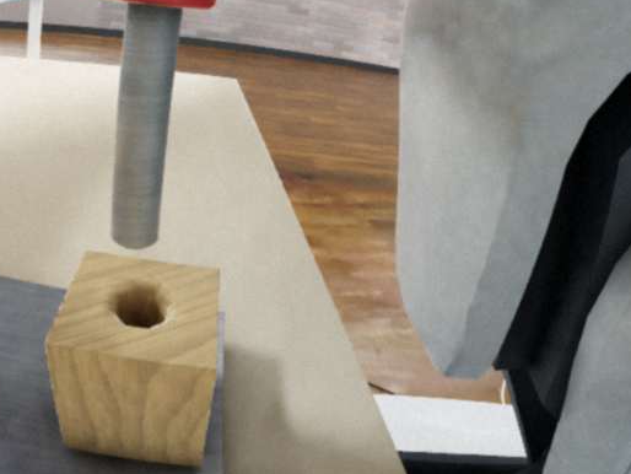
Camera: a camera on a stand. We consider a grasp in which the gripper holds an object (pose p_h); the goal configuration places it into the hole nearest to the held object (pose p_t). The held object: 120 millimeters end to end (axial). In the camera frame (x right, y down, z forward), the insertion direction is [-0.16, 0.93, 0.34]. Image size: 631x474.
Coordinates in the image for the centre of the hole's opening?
x=141, y=302

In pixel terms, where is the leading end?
x=134, y=238

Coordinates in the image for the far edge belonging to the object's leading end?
x=135, y=226

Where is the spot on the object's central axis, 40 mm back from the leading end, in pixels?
x=155, y=3

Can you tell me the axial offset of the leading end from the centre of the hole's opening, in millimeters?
14.9 mm

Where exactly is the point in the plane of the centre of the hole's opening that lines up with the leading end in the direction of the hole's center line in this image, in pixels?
x=132, y=302

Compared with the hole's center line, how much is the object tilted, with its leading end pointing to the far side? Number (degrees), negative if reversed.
-3
